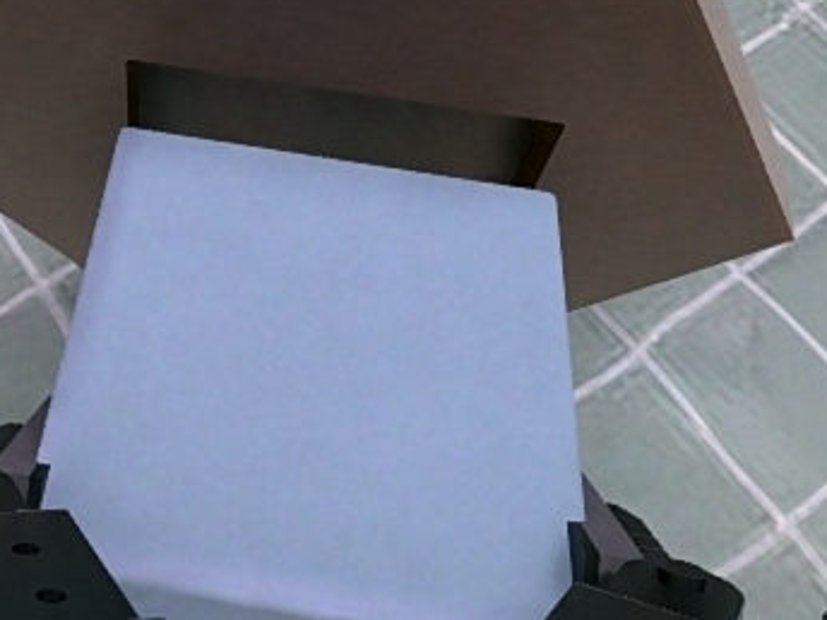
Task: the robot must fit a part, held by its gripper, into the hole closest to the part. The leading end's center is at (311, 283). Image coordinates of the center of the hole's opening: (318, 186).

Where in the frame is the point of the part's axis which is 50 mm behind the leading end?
(284, 572)
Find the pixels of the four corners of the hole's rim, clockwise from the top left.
(102, 58), (574, 110), (484, 287), (133, 243)
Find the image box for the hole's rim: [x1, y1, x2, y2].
[102, 58, 574, 287]
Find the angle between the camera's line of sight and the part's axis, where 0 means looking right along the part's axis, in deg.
55°
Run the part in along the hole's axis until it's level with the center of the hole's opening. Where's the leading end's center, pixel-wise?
(319, 196)
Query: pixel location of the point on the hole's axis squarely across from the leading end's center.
(309, 274)
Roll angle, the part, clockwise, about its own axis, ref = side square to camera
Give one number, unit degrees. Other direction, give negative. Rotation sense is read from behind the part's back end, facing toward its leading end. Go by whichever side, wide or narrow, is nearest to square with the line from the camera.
0
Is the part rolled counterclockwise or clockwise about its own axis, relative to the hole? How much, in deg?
counterclockwise, 1°
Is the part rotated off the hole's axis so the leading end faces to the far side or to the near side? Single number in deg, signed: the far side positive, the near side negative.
14
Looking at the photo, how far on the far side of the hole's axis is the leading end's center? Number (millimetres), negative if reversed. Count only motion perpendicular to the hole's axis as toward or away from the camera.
3.9
